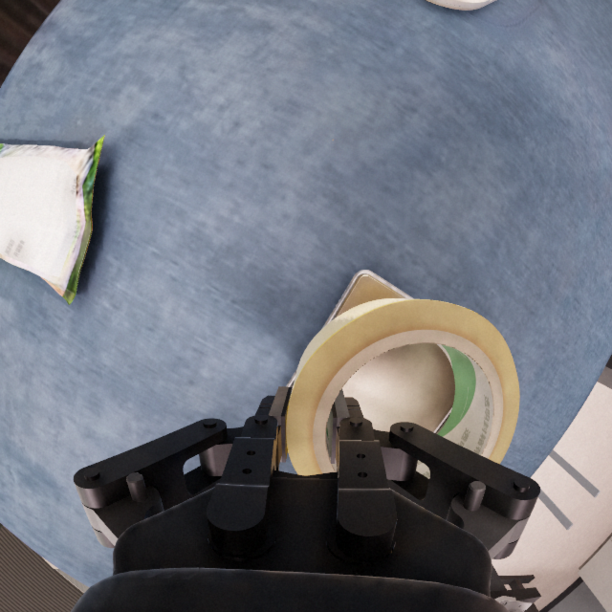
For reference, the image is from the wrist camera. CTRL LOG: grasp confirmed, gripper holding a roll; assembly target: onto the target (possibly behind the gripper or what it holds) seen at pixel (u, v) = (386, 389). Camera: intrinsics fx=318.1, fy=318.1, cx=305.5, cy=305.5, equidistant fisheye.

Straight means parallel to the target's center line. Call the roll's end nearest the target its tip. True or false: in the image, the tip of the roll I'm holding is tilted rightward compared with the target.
True

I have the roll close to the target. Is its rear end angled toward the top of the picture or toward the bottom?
Top

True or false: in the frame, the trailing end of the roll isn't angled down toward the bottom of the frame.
True
